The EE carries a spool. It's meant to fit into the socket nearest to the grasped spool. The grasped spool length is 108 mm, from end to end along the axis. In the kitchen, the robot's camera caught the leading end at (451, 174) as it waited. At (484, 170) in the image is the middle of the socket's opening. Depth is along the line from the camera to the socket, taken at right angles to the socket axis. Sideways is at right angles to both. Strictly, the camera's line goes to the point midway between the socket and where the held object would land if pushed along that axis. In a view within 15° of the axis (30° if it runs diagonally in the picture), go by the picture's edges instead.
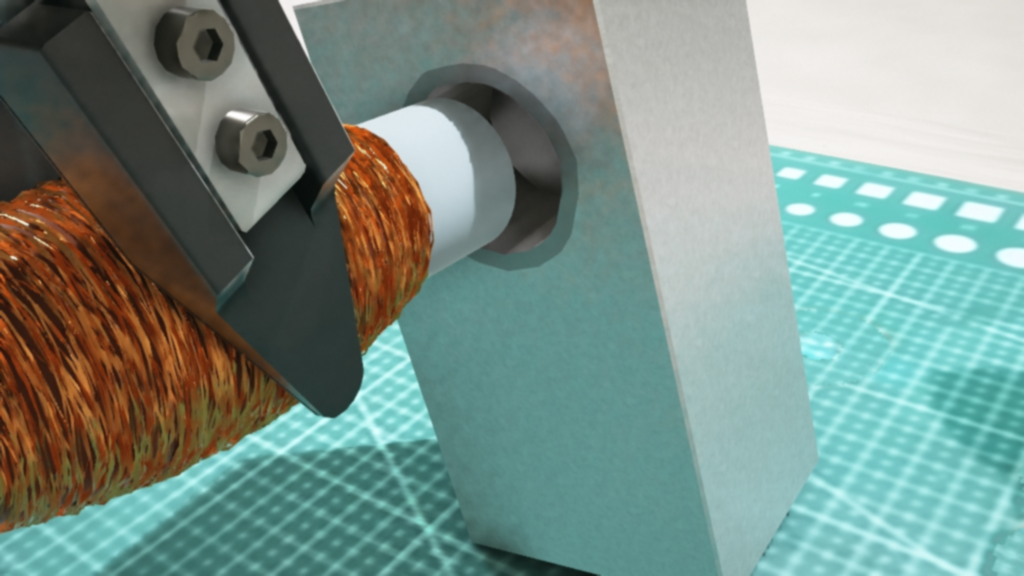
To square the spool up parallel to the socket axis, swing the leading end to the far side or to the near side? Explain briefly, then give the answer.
If it were straight, the spool would be seen about 45° from end-on
It's seen about 42° from end-on
Its tail end leans 45 - 42 = 3° to the near side, so its leading end points to the far side
So: Near side
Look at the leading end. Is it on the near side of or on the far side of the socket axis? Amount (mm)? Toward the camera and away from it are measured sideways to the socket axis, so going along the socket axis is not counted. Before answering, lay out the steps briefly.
Leading end at (451, 174), socket at (484, 170)
Gap along the axis ≈ 4.1 mm
Pushed straight in, it lands at (466, 165)
Its miss has a component of 11.8 px to the far side
Scale that way ≈ 4.46 px/mm
Offset = 11.8 / 4.46 = 2.6 mm
So: 2.6 mm to the far side
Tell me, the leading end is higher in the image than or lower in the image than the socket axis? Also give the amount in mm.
2.2 mm higher
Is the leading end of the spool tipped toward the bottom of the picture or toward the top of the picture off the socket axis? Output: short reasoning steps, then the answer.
Leading end at (451, 174)
50 mm back along its center line: (204, 288)
If it were straight, that would be at (214, 326)
The difference has a component of 37.0 px toward the top of the picture
At about 8.12 px/mm, that's 37.0 / 8.12 = 4.6 mm
Its tail end leans asin(4.6 / 50) = 5° that way, so its leading end points toward the bottom of the picture
So: Down
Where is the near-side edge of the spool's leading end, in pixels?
(502, 141)
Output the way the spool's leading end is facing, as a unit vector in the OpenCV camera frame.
[0.57, -0.36, 0.74]
